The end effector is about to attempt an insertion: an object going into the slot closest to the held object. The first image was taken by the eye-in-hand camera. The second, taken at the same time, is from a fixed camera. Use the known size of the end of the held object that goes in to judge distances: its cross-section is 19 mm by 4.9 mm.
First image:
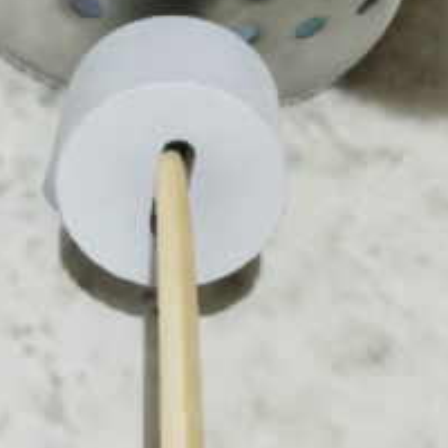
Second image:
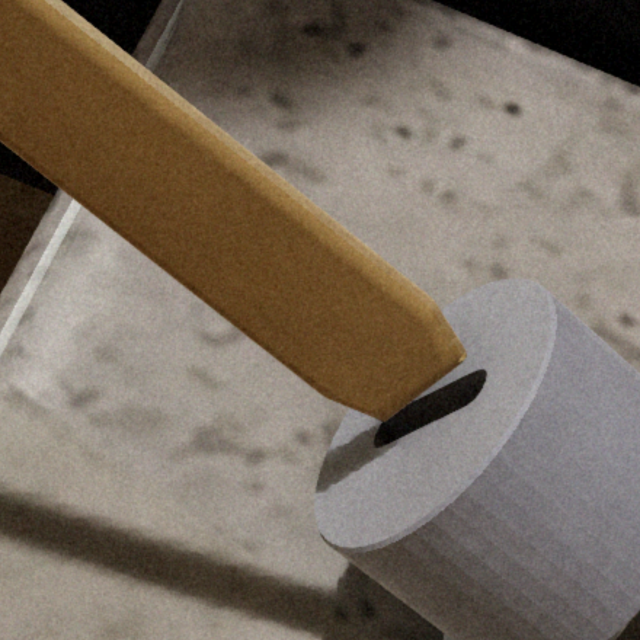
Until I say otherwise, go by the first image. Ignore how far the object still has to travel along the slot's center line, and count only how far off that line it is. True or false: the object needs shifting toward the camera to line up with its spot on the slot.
False
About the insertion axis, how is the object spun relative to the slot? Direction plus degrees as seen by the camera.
CCW 16.4°
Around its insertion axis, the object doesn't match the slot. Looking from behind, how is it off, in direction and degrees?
Counter-clockwise by 16.4°
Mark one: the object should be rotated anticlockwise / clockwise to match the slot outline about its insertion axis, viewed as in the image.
clockwise
